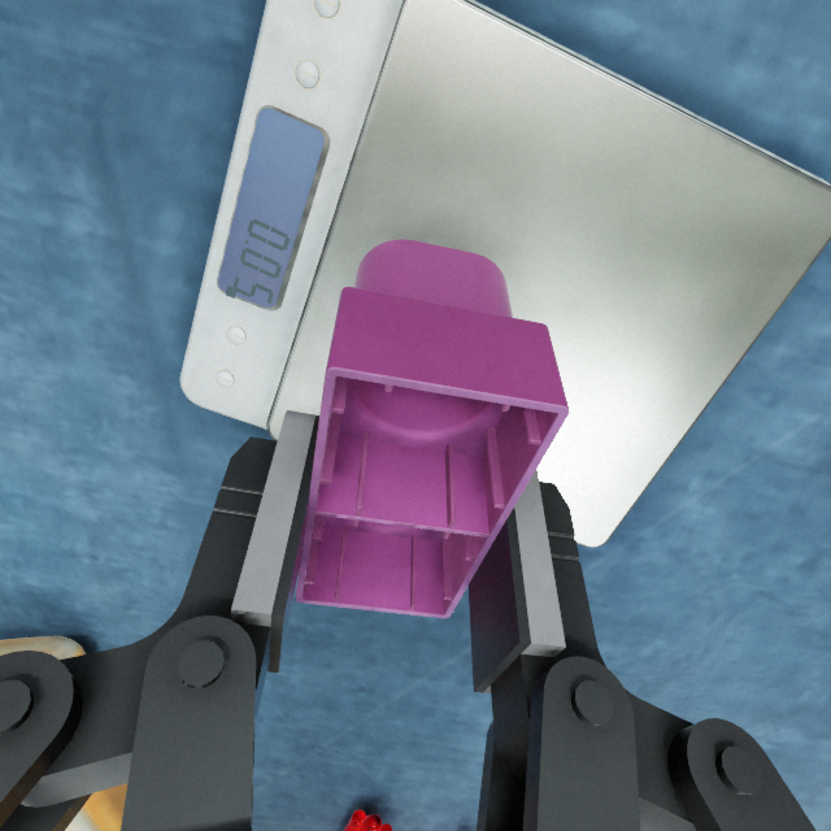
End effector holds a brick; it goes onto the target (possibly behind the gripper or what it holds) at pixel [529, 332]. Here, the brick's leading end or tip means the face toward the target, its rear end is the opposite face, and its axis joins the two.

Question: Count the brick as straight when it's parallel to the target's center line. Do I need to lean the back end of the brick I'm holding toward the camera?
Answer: Yes.

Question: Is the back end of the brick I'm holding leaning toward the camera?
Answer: No.

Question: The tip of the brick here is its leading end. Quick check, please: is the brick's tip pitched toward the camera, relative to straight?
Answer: Yes

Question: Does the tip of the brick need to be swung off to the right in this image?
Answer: No.

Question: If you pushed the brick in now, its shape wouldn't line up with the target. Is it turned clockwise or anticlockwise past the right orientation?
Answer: It's turned anticlockwise past it.

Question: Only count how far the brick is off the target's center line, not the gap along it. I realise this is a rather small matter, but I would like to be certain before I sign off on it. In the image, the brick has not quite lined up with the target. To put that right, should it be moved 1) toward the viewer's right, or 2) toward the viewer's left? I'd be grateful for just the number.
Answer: 1
